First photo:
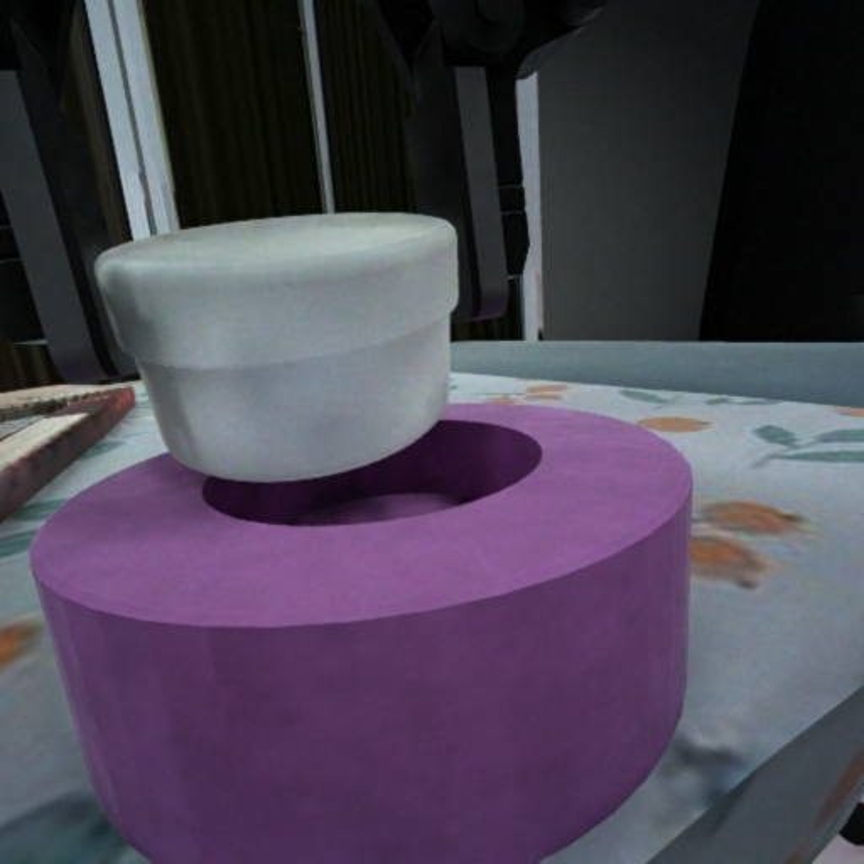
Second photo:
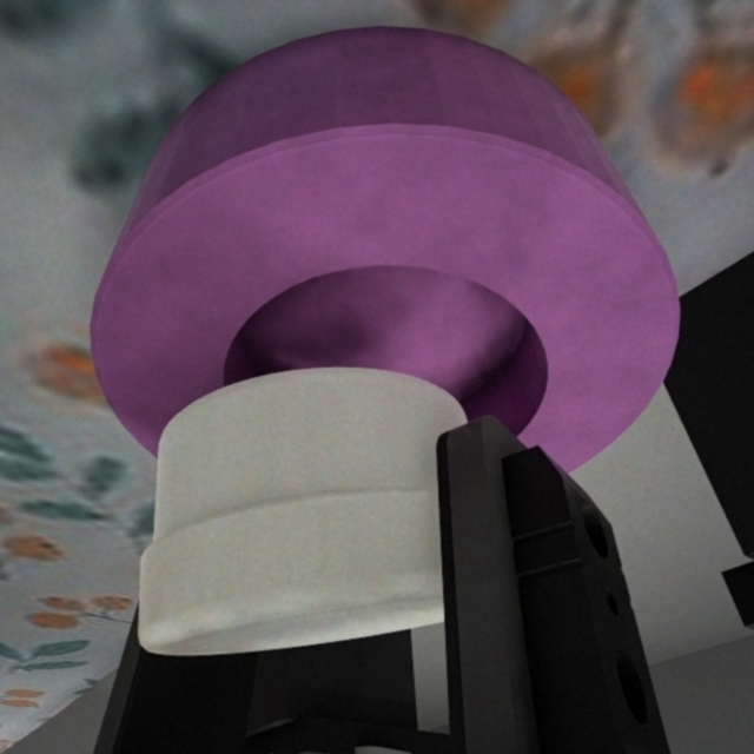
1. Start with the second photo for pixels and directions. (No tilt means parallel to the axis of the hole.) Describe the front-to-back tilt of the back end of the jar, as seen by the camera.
Leaning away from the camera
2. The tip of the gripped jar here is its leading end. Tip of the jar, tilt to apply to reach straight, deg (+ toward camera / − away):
-13°
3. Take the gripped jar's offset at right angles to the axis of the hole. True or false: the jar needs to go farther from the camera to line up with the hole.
True
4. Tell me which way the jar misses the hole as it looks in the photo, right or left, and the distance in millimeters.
Left, 12 millimeters
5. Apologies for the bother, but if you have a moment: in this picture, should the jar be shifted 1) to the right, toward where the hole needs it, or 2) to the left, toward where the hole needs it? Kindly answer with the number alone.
1
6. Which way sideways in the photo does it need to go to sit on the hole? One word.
right
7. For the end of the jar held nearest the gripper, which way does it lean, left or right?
right
